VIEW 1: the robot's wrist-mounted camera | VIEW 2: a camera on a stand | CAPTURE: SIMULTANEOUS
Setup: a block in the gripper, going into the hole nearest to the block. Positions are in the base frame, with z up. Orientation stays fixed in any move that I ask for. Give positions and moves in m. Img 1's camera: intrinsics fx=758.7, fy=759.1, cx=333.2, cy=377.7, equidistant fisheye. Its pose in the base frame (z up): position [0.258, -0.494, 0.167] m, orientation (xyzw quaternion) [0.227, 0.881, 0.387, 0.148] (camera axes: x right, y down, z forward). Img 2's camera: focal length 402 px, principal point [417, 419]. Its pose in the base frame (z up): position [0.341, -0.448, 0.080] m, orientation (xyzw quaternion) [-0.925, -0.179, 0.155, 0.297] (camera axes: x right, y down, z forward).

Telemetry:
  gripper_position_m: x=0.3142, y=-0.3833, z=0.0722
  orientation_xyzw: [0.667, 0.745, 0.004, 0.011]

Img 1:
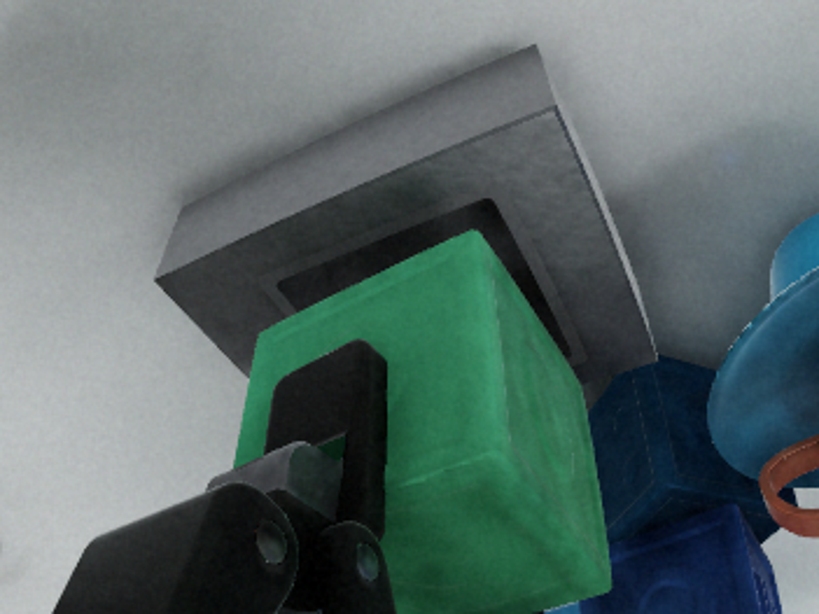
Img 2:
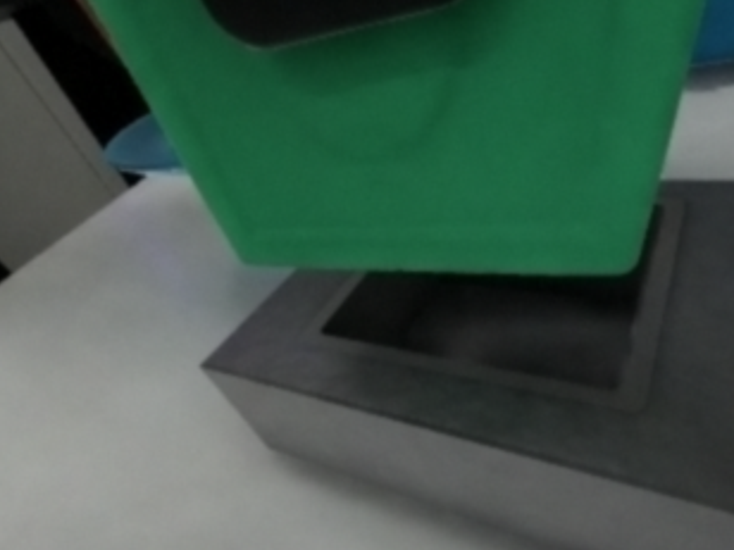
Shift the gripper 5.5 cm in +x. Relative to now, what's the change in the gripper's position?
x=0.0550, y=0.0000, z=0.0000
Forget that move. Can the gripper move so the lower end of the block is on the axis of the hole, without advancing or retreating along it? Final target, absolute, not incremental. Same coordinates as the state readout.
x=0.3172, y=-0.3748, z=0.0722
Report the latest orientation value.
[0.667, 0.745, 0.004, 0.011]
